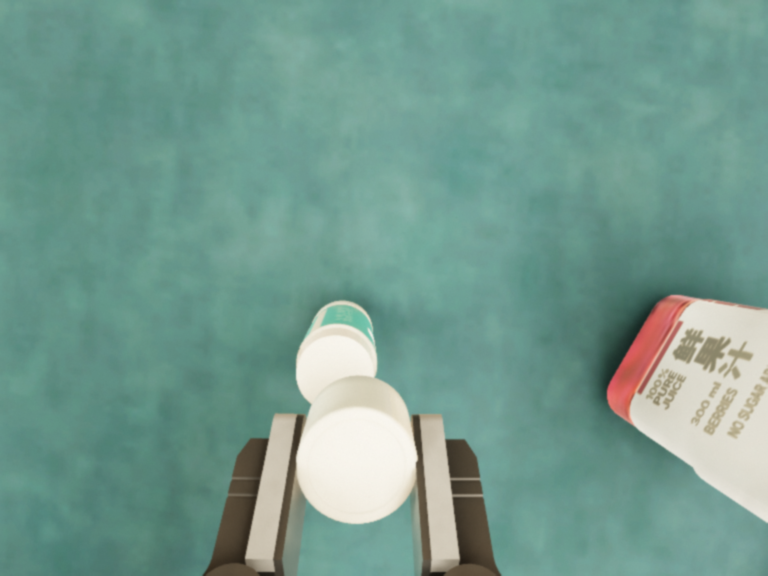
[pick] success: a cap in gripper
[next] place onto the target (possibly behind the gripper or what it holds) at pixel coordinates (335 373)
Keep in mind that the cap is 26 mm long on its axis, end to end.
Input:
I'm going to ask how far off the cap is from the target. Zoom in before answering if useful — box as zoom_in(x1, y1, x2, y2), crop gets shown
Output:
zoom_in(210, 310, 440, 540)
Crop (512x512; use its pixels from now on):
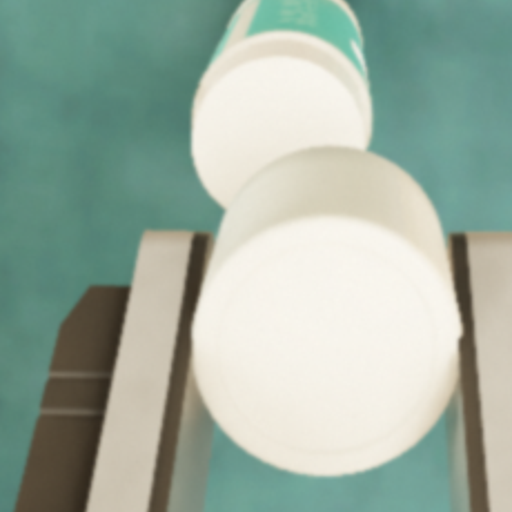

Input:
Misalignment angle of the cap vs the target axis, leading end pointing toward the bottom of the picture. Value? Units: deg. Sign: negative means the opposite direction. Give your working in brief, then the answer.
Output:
Leading end at (330, 256)
20 mm back along its center line: (327, 325)
If it were straight, that would be at (330, 316)
The difference has a component of 8.2 px toward the bottom of the picture
At about 10.18 px/mm, that's 8.2 / 10.18 = 0.8 mm
Its back end leans asin(0.8 / 20) = 2° that way, so its leading end points toward the top of the picture
Final answer: -2

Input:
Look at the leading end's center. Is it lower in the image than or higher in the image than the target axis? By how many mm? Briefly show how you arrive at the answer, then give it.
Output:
Leading end at (330, 256), target at (278, 142)
Gap along the axis ≈ 23.5 mm
Pushed straight on, it lands at (331, 202)
Its miss has a component of 60.5 px toward the bottom of the picture
Scale that way ≈ 7.8 px/mm
Offset = 60.5 / 7.8 = 7.8 mm
Final answer: Lower, 7.8 mm

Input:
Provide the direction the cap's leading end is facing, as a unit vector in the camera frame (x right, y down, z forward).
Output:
[-0.03, -0.12, 0.99]

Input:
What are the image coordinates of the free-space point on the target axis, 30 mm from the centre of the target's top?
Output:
(267, 202)

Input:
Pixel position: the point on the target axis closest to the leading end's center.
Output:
(270, 187)

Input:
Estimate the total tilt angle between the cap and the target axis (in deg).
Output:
2°
